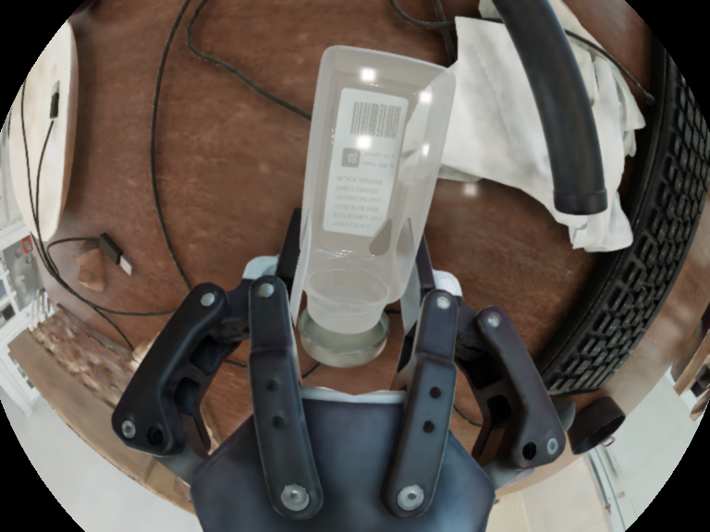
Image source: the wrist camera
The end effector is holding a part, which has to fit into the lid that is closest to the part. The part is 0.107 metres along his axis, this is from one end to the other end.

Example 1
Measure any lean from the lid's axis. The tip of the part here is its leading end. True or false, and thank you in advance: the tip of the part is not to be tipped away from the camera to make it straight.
True

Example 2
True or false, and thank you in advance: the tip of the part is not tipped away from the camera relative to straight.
False

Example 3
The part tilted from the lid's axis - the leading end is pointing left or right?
Left

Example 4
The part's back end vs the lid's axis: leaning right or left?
Right

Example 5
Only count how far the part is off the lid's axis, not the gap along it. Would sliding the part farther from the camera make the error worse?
Yes

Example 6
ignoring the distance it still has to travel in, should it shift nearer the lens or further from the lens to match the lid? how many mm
nearer the lens, 2.6 mm
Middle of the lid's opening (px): [344, 320]
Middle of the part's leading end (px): [344, 307]
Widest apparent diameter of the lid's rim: 86 px
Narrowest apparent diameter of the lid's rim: 52 px
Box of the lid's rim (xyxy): [301, 298, 387, 350]
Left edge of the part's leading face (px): [307, 303]
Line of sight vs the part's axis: 51°
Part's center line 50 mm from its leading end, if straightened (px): [349, 206]
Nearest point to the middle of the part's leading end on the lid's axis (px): [344, 311]
